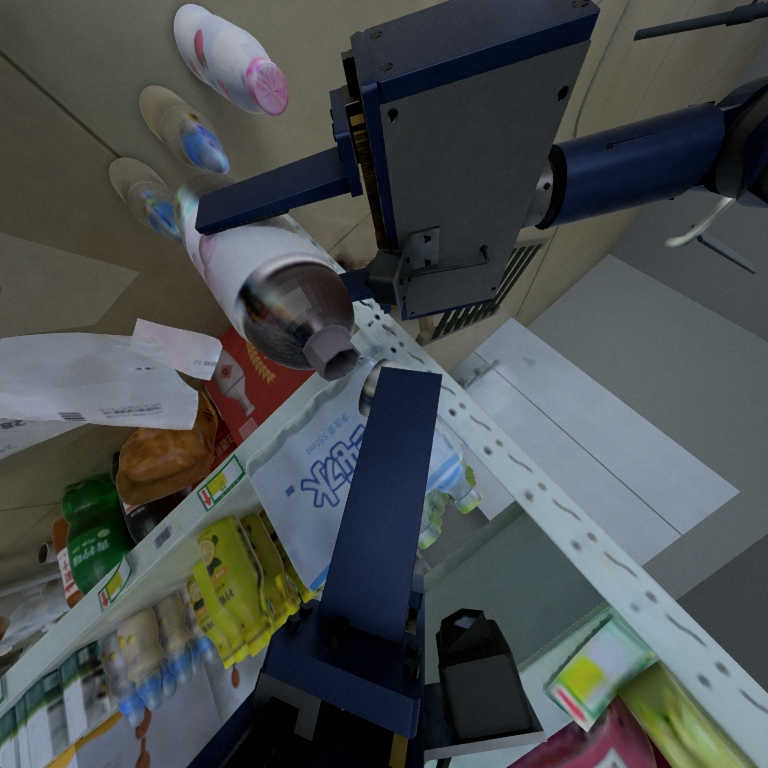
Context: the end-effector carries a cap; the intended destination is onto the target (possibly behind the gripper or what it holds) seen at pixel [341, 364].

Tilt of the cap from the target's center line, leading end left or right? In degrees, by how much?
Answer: left, 24°

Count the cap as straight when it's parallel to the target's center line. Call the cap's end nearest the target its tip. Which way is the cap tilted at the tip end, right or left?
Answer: Left

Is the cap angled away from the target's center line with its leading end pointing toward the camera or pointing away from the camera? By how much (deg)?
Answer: away, 1°

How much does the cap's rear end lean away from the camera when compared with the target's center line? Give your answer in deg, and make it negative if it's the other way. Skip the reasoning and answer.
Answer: -1

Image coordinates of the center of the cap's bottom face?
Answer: (375, 387)

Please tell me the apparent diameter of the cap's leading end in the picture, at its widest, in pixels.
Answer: 61 px

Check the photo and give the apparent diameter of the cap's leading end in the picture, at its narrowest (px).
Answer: 22 px

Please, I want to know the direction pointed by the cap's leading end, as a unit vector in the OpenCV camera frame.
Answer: [-0.87, -0.37, 0.33]

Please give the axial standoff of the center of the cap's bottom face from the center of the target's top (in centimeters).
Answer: 2.4 cm

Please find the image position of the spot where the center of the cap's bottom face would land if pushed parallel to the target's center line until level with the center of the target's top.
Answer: (349, 356)
